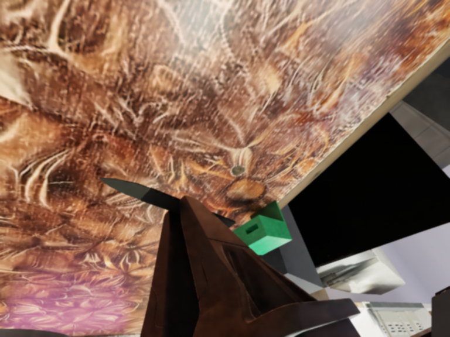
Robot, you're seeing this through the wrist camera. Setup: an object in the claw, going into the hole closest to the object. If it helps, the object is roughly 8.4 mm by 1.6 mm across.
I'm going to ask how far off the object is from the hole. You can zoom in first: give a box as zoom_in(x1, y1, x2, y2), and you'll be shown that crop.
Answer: zoom_in(190, 180, 290, 280)
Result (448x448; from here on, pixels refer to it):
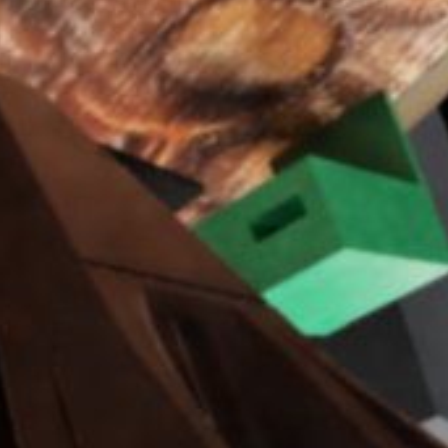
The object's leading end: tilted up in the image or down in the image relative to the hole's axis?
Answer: down
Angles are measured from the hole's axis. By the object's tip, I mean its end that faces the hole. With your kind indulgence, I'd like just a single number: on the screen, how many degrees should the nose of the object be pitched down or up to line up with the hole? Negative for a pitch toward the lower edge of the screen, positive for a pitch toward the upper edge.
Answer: +6.7°
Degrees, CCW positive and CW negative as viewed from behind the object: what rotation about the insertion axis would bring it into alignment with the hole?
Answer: -8.1°
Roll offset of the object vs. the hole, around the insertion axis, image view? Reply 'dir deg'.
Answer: ccw 8.1
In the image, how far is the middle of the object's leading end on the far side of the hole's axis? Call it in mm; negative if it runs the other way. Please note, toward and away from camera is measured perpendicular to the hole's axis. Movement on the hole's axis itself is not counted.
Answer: -2
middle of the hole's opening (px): [277, 218]
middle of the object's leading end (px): [183, 204]
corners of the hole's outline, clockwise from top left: [248, 222], [299, 192], [307, 214], [255, 244]
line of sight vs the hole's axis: 33.9 degrees
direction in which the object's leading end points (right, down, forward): [0.65, 0.40, 0.64]
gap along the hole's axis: 25 mm
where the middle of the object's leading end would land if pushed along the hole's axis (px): [284, 222]
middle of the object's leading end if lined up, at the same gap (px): [175, 199]
